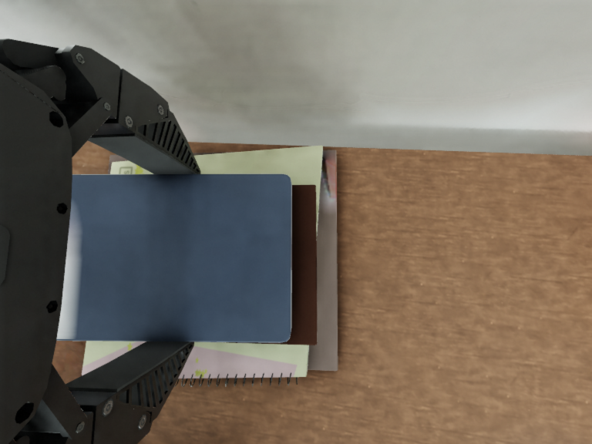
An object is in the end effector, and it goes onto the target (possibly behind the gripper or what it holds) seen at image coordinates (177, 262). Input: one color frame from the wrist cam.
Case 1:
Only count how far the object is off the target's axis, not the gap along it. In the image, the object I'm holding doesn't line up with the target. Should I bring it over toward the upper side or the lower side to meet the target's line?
lower
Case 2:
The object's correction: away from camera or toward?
Away from the camera.
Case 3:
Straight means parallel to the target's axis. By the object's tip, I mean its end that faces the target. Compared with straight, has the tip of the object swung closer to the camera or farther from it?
farther
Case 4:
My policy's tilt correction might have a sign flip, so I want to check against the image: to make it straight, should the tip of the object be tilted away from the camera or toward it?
The tip should be tilted toward the camera.
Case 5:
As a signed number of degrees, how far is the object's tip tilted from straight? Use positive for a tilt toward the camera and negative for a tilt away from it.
-4°
